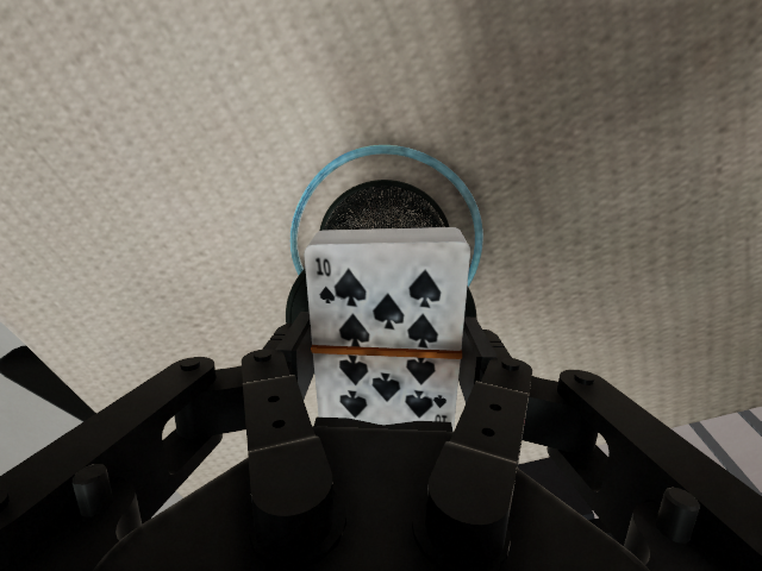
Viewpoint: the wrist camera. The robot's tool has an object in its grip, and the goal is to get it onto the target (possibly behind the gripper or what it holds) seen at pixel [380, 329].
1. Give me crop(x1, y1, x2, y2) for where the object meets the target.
crop(220, 120, 610, 510)
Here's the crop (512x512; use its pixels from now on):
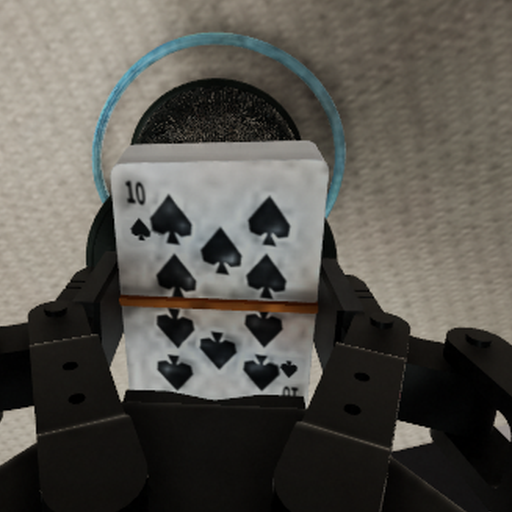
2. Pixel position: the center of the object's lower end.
[220, 271]
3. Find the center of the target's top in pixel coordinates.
[210, 274]
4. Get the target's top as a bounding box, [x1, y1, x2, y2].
[85, 156, 337, 366]
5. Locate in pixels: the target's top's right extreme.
[337, 282]
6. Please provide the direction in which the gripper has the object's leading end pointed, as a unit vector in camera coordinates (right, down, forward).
[0.04, -0.40, 0.91]
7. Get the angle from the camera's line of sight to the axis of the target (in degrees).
35°
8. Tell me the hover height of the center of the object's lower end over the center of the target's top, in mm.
9.0 mm
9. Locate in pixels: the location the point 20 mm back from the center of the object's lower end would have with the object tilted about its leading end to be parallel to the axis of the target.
[218, 312]
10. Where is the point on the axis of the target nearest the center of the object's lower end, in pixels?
[209, 290]
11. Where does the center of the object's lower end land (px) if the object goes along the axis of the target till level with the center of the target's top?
[221, 256]
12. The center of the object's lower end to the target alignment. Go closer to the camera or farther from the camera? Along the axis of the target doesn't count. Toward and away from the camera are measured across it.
farther
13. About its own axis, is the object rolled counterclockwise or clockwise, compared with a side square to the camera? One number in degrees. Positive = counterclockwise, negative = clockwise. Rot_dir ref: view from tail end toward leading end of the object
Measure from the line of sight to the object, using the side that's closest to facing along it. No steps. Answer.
3
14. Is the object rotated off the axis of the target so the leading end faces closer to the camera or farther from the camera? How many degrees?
farther, 5°
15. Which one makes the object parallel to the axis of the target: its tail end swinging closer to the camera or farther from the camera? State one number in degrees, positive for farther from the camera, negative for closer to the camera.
5
